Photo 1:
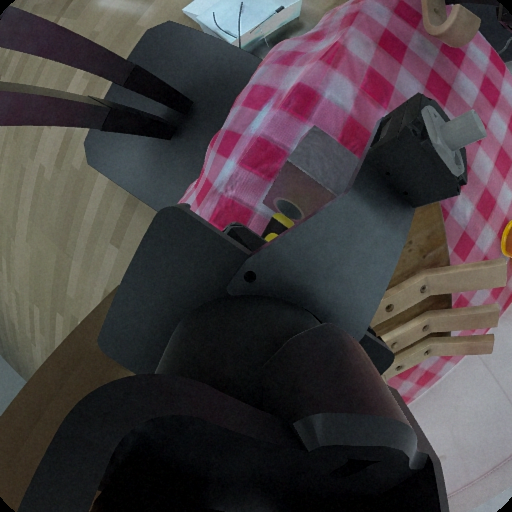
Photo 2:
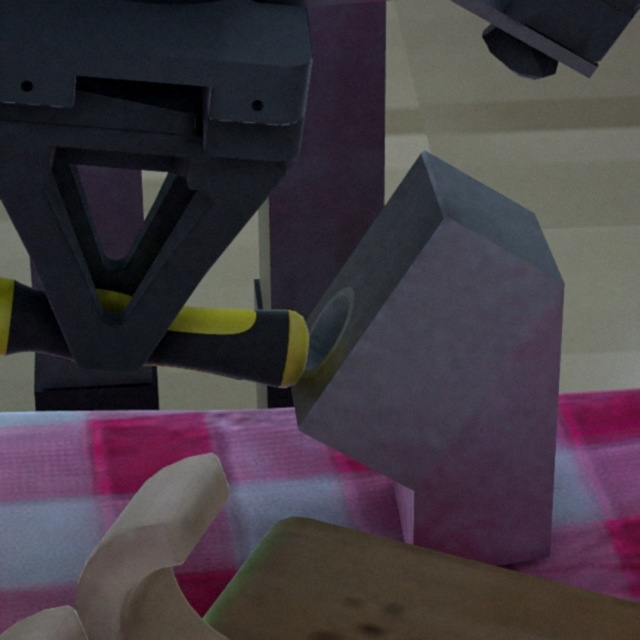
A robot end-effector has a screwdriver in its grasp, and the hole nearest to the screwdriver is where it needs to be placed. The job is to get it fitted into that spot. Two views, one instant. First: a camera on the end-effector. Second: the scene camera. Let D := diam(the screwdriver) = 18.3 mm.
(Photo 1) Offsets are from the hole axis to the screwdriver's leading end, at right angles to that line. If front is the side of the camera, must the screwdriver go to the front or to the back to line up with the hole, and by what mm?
To the front, 5.8 mm.
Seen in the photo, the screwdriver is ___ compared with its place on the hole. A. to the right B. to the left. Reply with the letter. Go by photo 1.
A
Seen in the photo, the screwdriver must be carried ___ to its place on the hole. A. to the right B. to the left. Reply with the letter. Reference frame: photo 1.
B
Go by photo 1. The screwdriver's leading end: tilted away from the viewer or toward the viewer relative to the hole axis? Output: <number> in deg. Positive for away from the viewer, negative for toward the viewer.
-23.0
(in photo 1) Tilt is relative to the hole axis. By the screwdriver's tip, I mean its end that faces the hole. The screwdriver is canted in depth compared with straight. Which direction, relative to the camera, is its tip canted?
Toward the camera
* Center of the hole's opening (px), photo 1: (288, 209)
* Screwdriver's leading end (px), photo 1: (287, 217)
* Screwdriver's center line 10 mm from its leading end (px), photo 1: (278, 229)
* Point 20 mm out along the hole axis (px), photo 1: (272, 233)
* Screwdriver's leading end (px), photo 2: (304, 351)
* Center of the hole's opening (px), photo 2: (326, 332)
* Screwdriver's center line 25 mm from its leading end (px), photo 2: (199, 339)
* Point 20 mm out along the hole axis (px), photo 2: (254, 293)
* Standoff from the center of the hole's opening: 2.6 mm
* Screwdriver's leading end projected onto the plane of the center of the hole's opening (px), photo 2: (314, 356)
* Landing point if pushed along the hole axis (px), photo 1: (289, 215)
